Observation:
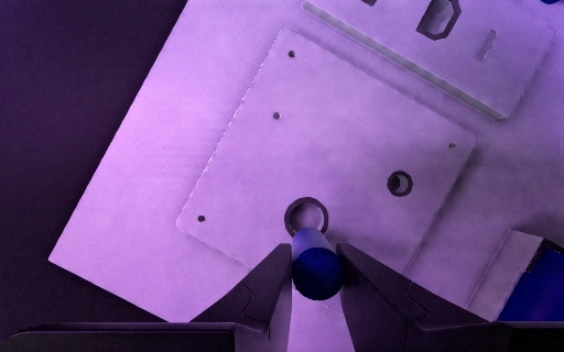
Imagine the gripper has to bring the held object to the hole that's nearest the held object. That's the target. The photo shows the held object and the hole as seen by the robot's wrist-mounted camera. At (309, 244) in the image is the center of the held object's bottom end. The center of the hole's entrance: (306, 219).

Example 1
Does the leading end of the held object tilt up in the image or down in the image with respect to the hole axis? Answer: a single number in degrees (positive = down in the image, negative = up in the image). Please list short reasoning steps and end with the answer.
Leading end at (309, 244)
30 mm back along its center line: (313, 259)
If it were straight, that would be at (319, 266)
The difference has a component of 7.0 px up in the image
At about 2.75 px/mm, that's 7.0 / 2.75 = 2.5 mm
Its back end leans asin(2.5 / 30) = 5° that way, so its leading end points down in the image
Answer: 5
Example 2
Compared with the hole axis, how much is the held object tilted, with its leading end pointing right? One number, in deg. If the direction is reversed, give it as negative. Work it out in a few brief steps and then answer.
Leading end at (309, 244)
30 mm back along its center line: (313, 259)
If it were straight, that would be at (319, 266)
The difference has a component of 6.1 px left
At about 2.77 px/mm, that's 6.1 / 2.77 = 2.2 mm
Its back end leans asin(2.2 / 30) = 4° that way, so its leading end points right
Answer: 4
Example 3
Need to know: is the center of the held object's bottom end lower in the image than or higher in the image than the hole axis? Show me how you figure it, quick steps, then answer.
Leading end at (309, 244), hole at (306, 219)
Gap along the axis ≈ 9.6 mm
Pushed straight in, it lands at (306, 239)
Its miss has a component of 19.5 px down in the image
Scale that way ≈ 2.03 px/mm
Offset = 19.5 / 2.03 = 9.6 mm
Answer: Lower
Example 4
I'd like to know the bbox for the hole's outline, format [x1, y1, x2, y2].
[289, 202, 324, 237]
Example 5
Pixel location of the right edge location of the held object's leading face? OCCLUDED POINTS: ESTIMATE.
(326, 244)
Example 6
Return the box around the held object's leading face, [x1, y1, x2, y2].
[292, 227, 326, 261]
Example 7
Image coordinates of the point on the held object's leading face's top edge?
(309, 227)
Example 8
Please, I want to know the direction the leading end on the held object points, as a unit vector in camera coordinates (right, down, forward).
[0.04, 0.05, 1.00]
